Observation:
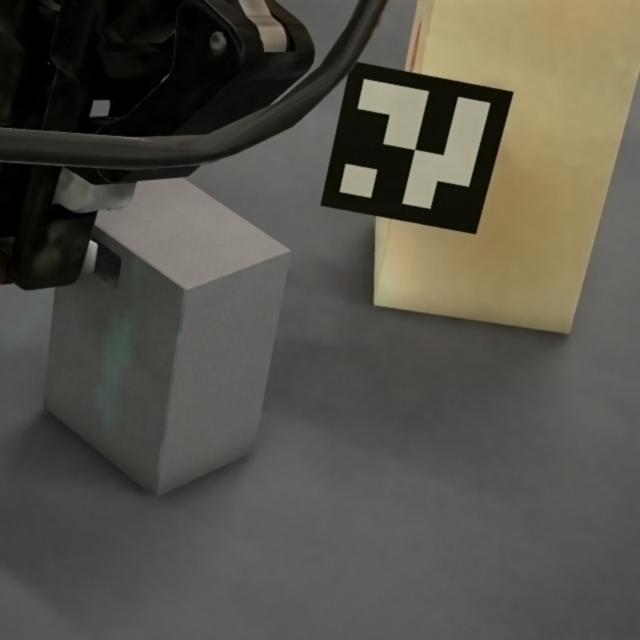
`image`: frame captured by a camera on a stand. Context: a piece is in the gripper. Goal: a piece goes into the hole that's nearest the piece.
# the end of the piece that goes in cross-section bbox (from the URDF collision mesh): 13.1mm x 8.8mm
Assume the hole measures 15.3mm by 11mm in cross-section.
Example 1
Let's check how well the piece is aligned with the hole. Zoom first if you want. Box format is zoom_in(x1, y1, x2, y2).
zoom_in(0, 140, 210, 350)
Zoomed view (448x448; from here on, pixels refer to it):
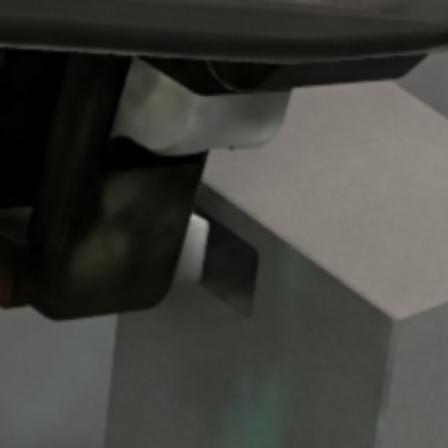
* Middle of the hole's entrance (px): (218, 259)
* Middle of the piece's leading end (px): (171, 237)
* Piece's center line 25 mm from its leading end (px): (22, 256)
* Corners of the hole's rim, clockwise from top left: (185, 197), (259, 251), (250, 322), (177, 267)
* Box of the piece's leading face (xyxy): [135, 190, 209, 284]
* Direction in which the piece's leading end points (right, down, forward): [0.66, -0.12, 0.74]
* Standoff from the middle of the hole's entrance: 4.7 mm
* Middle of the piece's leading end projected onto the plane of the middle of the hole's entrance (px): (199, 228)
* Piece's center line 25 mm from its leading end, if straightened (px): (17, 290)
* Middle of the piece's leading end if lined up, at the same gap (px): (190, 269)

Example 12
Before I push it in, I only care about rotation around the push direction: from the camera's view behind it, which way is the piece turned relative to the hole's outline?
Counterclockwise

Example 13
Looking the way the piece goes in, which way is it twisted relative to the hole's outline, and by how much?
Counterclockwise, 10°

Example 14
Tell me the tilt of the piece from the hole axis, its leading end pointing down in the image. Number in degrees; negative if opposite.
+9

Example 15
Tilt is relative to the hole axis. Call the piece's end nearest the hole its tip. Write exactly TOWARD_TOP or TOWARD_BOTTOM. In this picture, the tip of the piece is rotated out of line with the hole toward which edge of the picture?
TOWARD_BOTTOM

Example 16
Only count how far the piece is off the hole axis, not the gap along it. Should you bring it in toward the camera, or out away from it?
In toward the camera

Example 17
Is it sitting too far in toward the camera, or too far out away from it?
Too far out away from it

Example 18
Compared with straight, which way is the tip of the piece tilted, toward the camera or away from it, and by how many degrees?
Away from the camera, 7°

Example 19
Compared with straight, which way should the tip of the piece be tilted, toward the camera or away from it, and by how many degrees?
Toward the camera, 7°

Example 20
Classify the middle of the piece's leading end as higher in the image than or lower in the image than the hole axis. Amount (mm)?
Higher, 4.7 mm

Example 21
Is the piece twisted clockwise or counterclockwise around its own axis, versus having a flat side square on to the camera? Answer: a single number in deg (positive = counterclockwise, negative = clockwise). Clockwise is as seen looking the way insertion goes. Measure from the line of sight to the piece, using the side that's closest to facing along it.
-23
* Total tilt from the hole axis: 11°
